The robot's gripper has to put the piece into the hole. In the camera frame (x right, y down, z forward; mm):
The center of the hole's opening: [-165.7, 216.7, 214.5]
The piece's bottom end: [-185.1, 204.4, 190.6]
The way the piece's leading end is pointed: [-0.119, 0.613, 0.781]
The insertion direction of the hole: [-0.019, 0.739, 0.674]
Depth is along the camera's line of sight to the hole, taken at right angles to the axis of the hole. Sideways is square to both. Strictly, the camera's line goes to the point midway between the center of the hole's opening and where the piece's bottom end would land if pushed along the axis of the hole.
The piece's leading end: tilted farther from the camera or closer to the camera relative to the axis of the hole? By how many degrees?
6 degrees farther
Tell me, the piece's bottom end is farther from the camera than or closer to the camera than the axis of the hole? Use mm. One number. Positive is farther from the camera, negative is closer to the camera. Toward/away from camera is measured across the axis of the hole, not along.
19.4
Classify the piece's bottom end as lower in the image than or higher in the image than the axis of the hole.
lower
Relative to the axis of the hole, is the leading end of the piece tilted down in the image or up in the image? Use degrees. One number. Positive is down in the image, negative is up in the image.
-9
